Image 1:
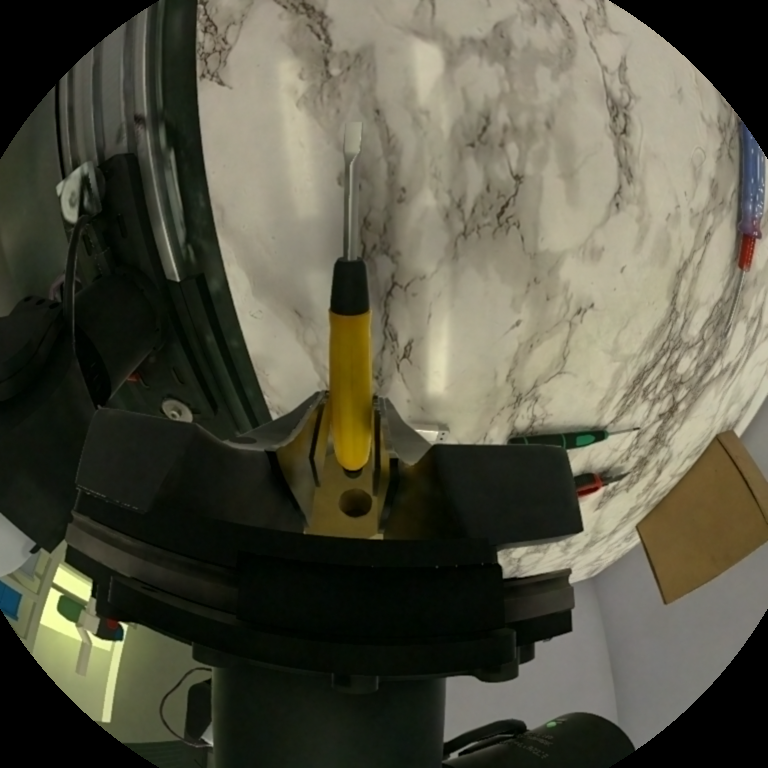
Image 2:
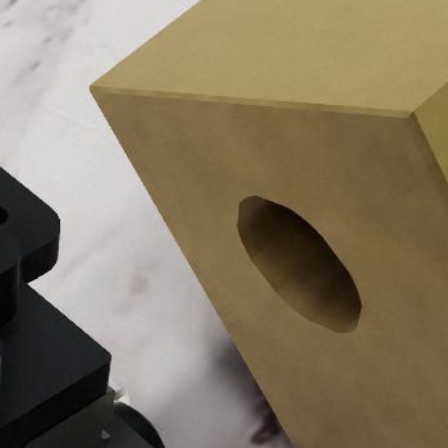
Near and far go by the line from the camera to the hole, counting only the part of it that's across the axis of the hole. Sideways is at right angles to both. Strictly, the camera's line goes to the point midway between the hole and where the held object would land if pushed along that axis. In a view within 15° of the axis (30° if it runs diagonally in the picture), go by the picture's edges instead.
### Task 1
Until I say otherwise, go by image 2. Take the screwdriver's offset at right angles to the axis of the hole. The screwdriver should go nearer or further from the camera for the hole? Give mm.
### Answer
Nearer, 2 mm.
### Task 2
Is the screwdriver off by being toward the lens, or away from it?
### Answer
Away from the lens, 2 mm.
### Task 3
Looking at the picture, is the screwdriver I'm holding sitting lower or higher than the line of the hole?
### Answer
lower
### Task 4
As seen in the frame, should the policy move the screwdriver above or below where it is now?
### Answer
Above
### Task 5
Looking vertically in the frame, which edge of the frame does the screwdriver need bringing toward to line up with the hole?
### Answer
The top edge
